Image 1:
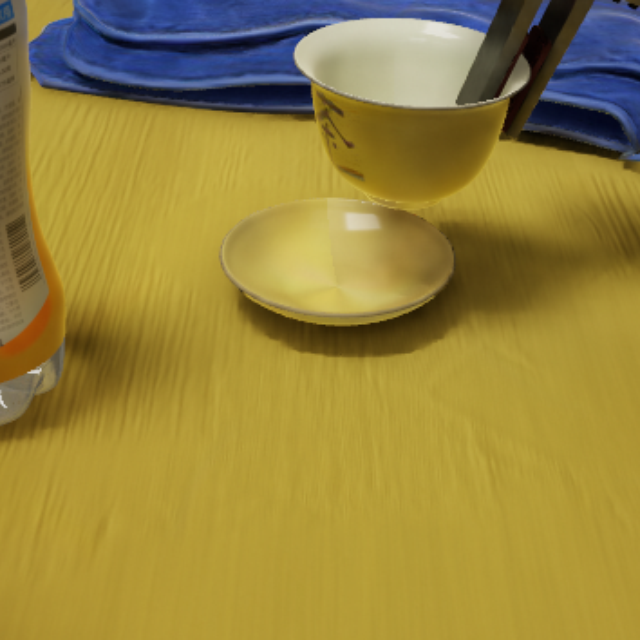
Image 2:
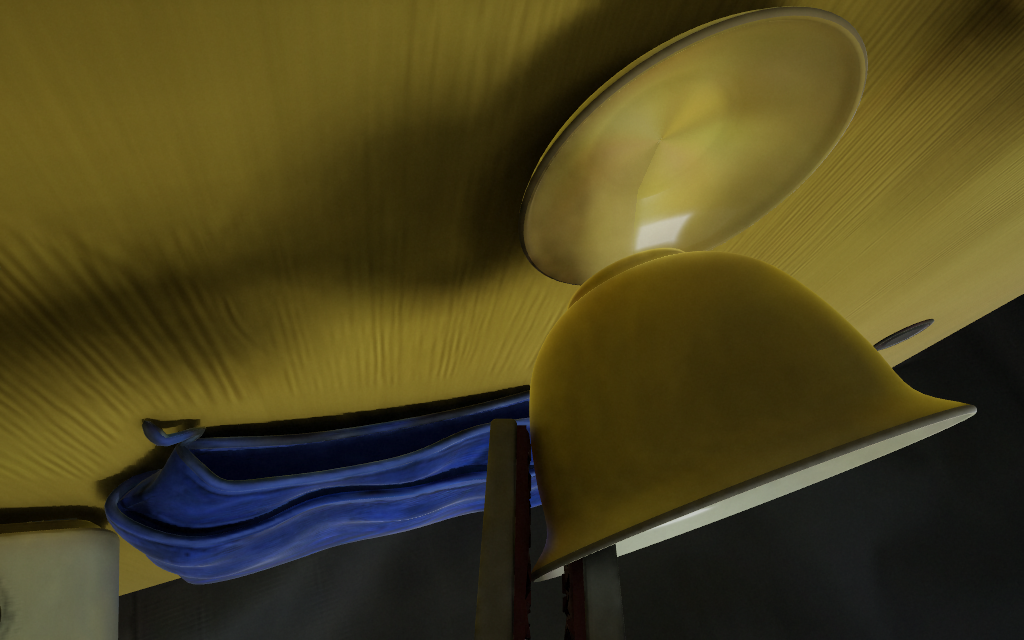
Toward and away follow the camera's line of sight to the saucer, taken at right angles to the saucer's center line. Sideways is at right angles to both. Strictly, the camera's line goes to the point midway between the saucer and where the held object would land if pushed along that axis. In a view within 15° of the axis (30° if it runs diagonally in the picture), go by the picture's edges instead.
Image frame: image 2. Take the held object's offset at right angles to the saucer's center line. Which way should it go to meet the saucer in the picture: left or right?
Right
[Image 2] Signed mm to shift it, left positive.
-25.8 mm
